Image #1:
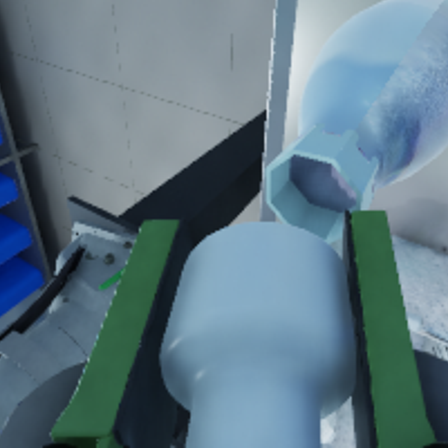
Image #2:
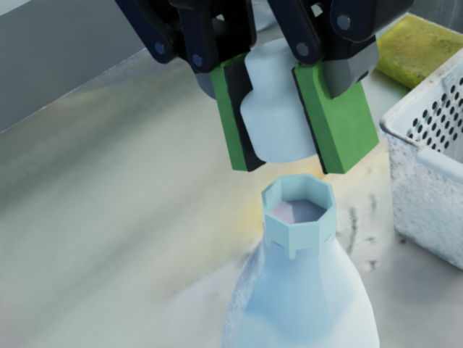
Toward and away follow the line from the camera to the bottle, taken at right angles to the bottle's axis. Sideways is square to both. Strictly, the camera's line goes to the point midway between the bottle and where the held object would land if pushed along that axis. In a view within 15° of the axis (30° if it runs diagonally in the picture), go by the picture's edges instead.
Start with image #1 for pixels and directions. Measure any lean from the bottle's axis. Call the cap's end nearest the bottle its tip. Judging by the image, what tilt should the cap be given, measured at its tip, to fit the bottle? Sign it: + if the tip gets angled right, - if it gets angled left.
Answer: 23.4°
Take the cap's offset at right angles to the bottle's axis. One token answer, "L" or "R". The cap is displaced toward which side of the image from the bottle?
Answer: R
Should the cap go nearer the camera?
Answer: Yes
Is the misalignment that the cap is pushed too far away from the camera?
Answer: Yes
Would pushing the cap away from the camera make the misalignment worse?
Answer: Yes
